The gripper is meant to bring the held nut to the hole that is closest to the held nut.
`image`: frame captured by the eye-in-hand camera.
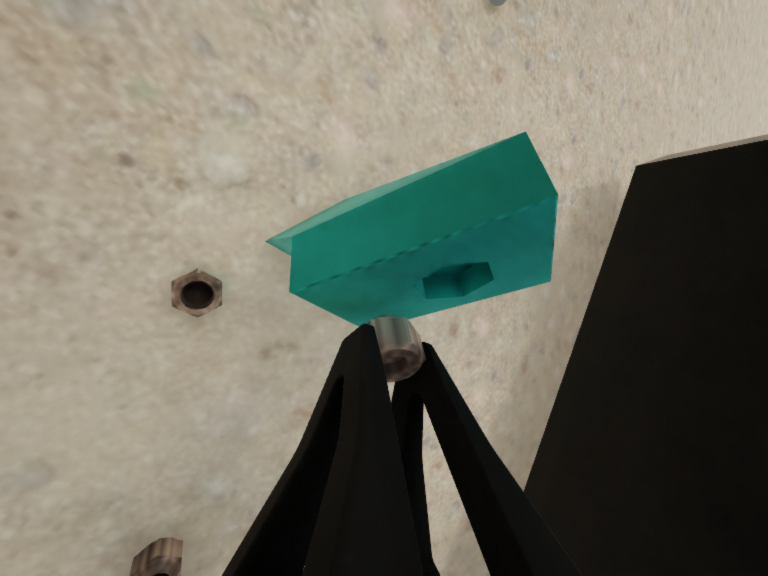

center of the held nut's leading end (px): (385, 327)
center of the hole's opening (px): (453, 282)
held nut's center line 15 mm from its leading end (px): (391, 365)
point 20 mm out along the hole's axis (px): (467, 339)
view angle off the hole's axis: 64 degrees
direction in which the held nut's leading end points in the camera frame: [-0.12, -0.67, 0.73]
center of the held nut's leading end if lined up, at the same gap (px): (460, 311)
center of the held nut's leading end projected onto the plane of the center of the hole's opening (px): (382, 298)
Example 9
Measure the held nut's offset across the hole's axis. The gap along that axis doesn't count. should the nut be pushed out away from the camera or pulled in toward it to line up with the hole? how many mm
pulled in toward the camera, 3.5 mm
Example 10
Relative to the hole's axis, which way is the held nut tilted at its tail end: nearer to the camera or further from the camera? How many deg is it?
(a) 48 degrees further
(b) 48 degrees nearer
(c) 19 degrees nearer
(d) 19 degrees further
c
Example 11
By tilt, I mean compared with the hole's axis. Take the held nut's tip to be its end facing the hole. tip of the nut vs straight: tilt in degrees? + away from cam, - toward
+19°
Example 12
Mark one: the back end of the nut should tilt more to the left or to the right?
left
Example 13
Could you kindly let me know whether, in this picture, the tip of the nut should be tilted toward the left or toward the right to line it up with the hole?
The tip should be tilted toward the right.
